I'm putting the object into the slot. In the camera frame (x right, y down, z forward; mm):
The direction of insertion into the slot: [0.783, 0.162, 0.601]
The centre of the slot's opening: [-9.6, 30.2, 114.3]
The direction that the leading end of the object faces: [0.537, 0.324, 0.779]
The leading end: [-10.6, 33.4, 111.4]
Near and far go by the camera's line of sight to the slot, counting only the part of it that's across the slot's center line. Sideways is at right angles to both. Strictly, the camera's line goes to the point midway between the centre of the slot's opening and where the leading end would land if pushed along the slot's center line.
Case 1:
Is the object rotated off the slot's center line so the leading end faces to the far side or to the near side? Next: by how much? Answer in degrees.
far side, 19 degrees

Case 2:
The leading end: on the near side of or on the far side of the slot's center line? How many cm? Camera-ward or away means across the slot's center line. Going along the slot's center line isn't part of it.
near side, 0.09 cm

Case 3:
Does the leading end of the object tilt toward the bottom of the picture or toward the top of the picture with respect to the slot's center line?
down

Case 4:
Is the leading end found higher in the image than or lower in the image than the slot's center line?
lower
